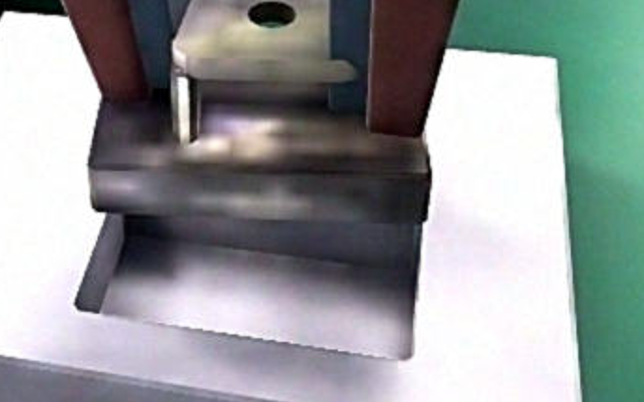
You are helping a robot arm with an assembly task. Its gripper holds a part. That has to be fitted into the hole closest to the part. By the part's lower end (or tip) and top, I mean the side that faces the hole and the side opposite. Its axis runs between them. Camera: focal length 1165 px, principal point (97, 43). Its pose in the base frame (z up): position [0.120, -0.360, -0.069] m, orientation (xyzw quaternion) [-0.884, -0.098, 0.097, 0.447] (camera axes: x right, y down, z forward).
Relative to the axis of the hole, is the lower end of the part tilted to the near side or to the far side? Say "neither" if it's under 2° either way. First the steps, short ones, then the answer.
If it were straight, the part would be seen about 49° from end-on
It's seen about 49° from end-on
Its top leans 49 - 49 = 0°
=> neither
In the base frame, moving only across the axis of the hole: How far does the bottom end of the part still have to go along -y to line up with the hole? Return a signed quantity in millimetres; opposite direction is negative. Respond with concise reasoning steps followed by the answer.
Move right ≈ -0.5 mm, along [0.99, 0.16, 0.00]
Move to the far side ≈ -2.1 mm, along [-0.16, 0.99, 0.00]
y: -0.5 × 0.16 + -2.1 × 0.99 = -2.2 mm
=> +2.2
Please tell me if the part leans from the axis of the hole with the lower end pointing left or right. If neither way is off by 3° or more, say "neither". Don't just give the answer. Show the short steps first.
Lower end at (257, 155)
10 mm back along its center line: (258, 60)
If it were straight, that would be at (256, 61)
The difference has a component of 1.5 px right
At about 12.59 px/mm, that's 1.5 / 12.59 = 0.1 mm
Its top leans asin(0.1 / 10) = 1° that way, so its lower end points left
=> neither
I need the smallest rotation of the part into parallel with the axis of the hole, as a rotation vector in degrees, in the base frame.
[1, -1, 0]
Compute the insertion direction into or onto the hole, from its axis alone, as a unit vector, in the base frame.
[0.00, 0.00, -1.00]
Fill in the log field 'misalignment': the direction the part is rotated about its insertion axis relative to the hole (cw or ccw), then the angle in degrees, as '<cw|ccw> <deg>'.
ccw 8
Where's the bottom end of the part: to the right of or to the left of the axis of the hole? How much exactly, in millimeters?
Right, 0.5 mm
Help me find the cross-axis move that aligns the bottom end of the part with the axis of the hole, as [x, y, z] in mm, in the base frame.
[-0.1, -2.1, 0.0]
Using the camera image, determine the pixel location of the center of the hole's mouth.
(252, 259)
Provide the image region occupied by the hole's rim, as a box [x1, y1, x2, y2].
[71, 175, 423, 362]
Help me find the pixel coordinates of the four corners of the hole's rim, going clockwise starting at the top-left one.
(120, 175), (423, 211), (413, 362), (71, 309)
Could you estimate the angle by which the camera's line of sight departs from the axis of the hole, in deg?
44°
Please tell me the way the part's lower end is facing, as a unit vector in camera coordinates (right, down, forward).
[0.07, 0.82, 0.57]
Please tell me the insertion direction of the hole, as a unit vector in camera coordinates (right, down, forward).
[0.08, 0.81, 0.58]
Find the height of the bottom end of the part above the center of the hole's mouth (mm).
10.4 mm
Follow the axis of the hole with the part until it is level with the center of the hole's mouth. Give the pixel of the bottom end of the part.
(257, 242)
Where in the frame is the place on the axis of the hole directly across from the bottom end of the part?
(251, 172)
